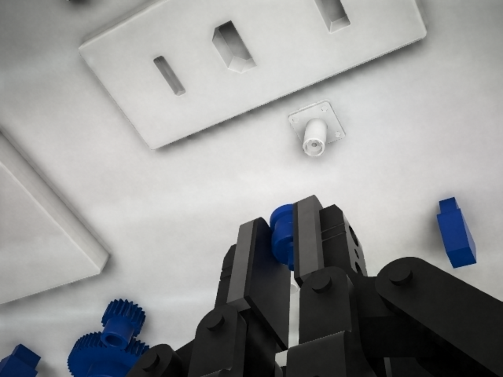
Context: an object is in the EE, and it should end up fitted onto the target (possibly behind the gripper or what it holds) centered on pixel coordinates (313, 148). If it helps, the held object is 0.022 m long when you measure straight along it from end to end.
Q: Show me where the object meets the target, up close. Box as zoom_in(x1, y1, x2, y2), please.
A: zoom_in(210, 130, 400, 320)
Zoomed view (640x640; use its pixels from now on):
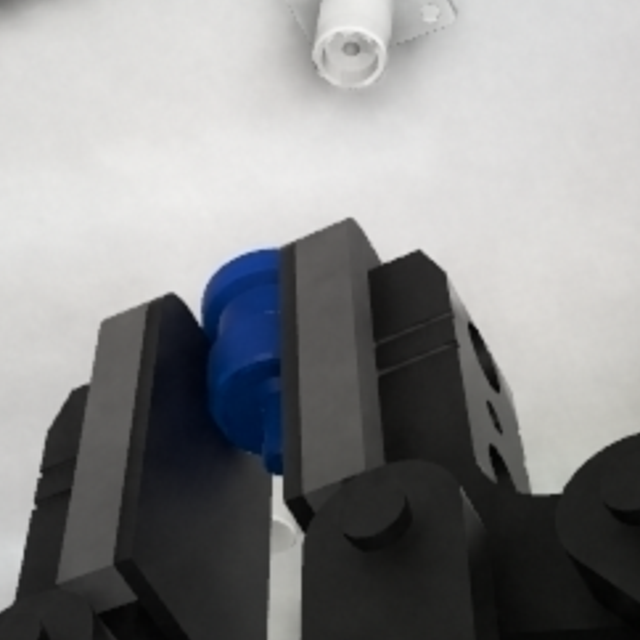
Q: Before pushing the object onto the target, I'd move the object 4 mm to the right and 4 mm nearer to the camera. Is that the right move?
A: No. Tilt the object's tail end 8.1 degrees to the left, pivoting on its leading end. Then make that move, and slide it straight on.
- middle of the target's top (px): (349, 59)
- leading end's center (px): (275, 302)
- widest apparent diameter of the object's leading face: 148 px
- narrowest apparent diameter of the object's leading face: 112 px
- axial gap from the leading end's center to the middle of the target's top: 37 mm
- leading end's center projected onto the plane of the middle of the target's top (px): (311, 83)
